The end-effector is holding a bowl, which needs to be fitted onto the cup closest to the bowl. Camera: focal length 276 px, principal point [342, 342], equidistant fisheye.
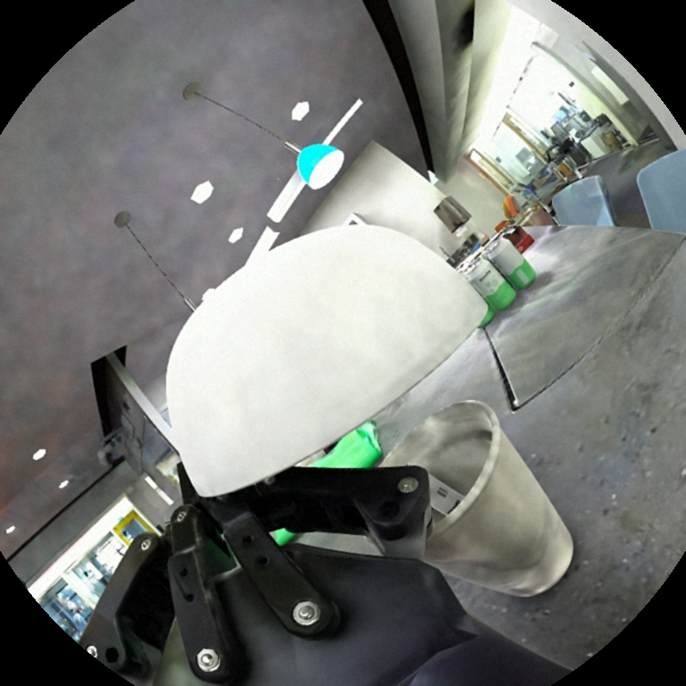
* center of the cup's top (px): [420, 467]
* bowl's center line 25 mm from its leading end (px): [314, 356]
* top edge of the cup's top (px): [475, 399]
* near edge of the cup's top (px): [465, 504]
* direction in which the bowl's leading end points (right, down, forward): [0.55, 0.83, -0.06]
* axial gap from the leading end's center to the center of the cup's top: 53.1 mm
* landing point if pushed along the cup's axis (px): [408, 456]
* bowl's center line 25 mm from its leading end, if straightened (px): [305, 363]
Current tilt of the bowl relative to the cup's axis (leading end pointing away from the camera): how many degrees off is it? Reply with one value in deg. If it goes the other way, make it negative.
-2
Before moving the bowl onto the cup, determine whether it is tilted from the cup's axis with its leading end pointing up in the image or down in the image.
down
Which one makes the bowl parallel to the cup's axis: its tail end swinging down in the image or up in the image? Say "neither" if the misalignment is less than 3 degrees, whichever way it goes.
down
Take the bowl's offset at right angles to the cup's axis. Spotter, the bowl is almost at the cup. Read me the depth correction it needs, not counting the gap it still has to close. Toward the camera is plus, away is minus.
+18.4 mm
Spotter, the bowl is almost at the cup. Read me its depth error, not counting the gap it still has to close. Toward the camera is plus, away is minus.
-18.4 mm
